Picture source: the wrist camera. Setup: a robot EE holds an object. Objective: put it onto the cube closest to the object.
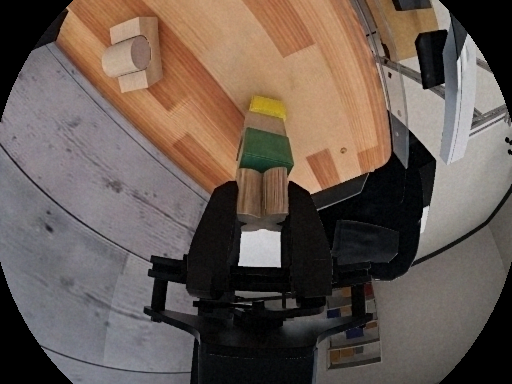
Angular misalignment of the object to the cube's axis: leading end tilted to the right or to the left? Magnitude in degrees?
2° right

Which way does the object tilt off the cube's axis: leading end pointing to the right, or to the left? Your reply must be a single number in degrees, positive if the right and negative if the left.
2

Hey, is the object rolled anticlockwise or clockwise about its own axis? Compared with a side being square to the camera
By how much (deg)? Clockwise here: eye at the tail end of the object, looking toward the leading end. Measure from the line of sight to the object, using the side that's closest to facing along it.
7° anticlockwise

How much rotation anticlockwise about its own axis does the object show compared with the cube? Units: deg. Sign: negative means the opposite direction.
21

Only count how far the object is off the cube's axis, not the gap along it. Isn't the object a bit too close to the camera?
Yes

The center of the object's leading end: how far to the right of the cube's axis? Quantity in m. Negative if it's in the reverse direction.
0.0006

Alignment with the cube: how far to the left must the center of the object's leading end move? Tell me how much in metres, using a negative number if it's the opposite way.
0.0006

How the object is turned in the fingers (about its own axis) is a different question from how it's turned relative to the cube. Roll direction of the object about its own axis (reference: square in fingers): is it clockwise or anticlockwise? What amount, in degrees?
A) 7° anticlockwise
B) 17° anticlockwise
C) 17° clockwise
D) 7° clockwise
A

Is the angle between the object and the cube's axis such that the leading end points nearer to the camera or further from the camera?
nearer

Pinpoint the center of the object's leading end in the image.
(263, 181)

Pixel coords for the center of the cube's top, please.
(262, 177)

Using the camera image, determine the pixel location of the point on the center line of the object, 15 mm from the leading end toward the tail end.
(262, 206)

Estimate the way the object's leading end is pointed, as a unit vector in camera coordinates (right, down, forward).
[0.06, -0.85, 0.52]

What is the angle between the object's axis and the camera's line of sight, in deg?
55

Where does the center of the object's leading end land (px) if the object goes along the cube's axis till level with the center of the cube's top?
(263, 173)
